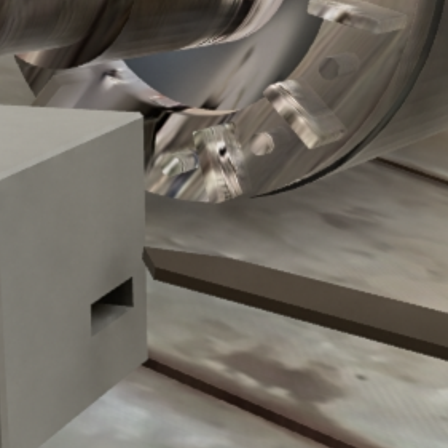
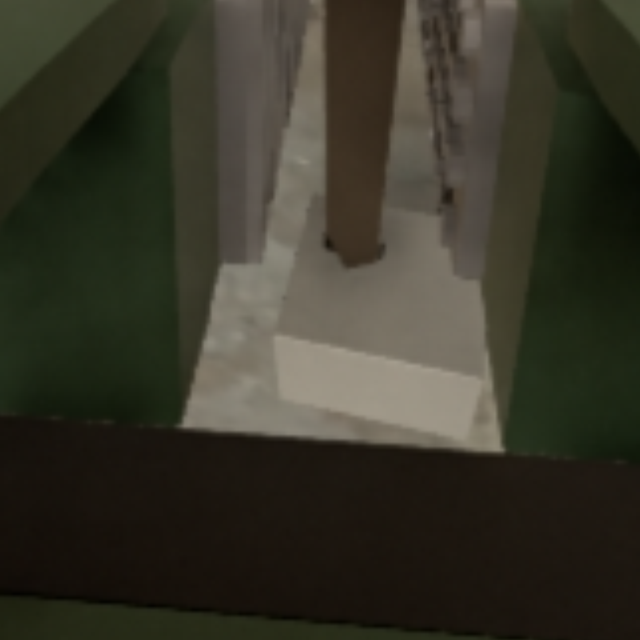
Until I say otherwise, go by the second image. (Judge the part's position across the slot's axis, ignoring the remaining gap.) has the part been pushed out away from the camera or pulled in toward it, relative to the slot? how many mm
pulled in toward the camera, 7.2 mm
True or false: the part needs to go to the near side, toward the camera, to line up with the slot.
False
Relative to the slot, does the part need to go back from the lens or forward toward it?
Back from the lens, 7.2 mm.
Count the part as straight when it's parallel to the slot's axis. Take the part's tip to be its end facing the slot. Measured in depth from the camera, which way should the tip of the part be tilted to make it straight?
Away from the camera
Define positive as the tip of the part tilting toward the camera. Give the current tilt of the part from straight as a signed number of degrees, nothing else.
9
